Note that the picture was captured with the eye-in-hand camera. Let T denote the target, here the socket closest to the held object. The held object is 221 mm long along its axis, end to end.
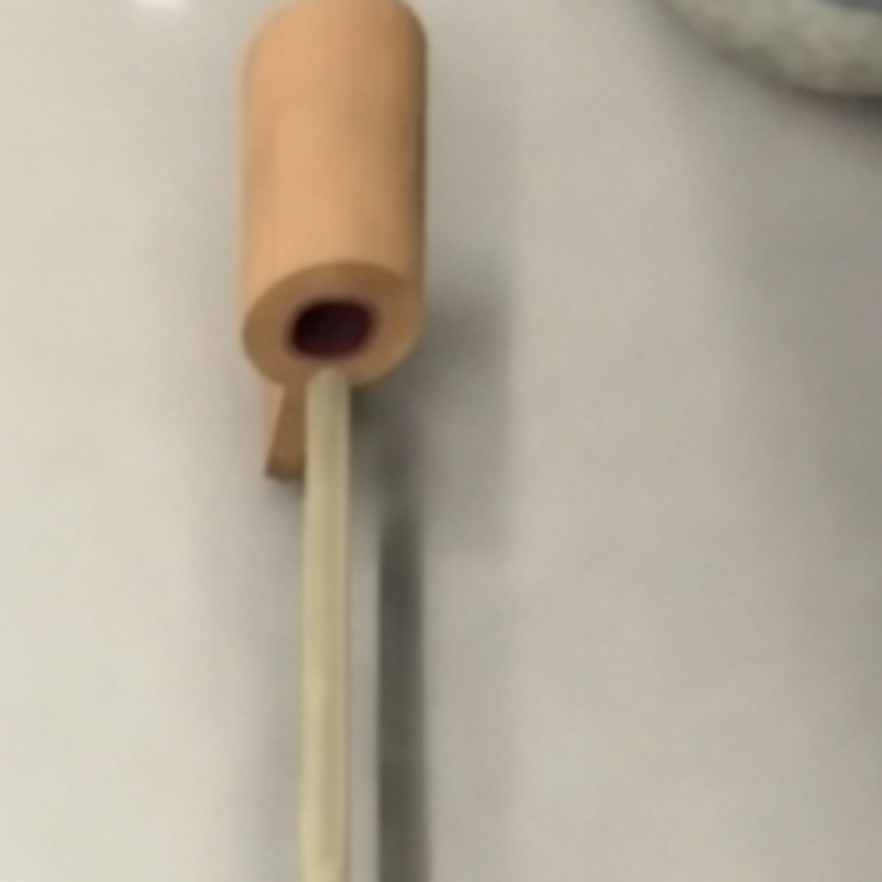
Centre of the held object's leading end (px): (328, 378)
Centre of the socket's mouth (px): (331, 329)
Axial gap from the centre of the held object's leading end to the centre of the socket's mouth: 2 mm
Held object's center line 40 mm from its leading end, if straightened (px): (323, 800)
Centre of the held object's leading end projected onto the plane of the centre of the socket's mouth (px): (329, 355)
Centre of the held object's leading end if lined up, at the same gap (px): (330, 353)
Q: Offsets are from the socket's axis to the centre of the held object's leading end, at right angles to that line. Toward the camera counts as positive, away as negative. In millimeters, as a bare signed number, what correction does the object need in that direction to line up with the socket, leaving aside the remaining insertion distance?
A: 3
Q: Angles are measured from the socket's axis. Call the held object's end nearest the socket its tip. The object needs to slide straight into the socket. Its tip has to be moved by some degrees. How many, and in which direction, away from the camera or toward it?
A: 1.7 degrees, toward the camera.
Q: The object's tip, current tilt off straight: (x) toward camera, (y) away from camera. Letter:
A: y
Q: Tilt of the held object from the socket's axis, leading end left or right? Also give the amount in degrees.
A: Left, 0.4°
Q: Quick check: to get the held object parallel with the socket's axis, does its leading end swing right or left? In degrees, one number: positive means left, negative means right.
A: -0.4
